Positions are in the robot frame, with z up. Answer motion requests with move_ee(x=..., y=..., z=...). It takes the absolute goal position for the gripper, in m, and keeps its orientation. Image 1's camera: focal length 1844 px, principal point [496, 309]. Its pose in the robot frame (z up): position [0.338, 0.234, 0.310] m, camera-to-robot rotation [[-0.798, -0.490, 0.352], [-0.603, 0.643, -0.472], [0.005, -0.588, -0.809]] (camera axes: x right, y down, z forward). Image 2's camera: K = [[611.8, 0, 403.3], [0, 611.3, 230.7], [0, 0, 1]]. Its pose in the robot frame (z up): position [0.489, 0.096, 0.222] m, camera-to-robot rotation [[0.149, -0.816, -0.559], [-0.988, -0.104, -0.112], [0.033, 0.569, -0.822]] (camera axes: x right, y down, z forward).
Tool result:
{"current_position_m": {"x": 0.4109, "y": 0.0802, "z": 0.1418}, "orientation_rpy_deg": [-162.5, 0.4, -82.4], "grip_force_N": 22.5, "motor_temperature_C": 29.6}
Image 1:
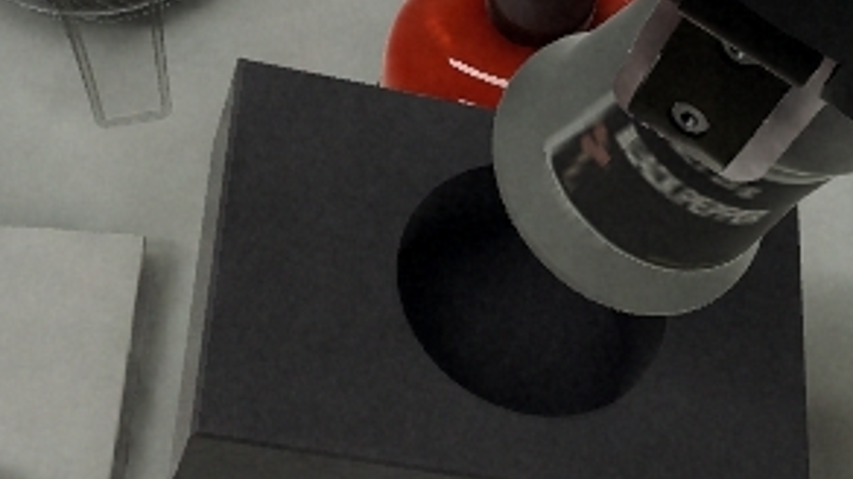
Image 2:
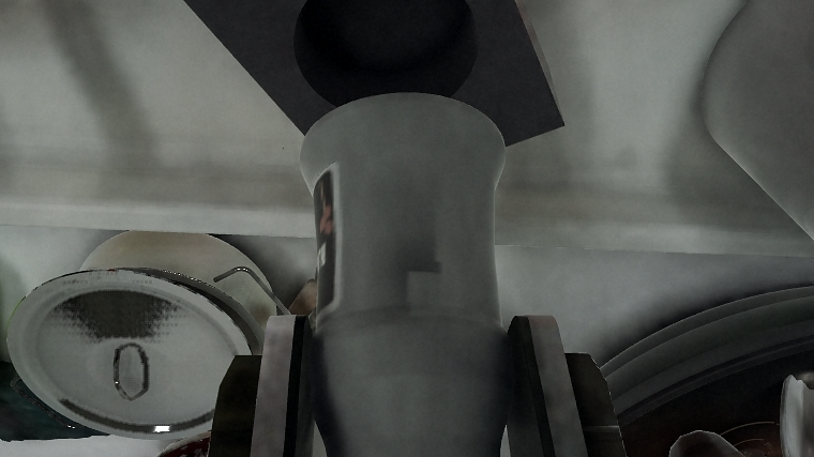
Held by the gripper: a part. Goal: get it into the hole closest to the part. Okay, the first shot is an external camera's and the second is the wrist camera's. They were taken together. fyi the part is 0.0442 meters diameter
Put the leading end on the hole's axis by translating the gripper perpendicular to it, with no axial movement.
move_ee(x=0.4126, y=0.0833, z=0.1425)

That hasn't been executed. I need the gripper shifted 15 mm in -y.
move_ee(x=0.4109, y=0.0652, z=0.1418)
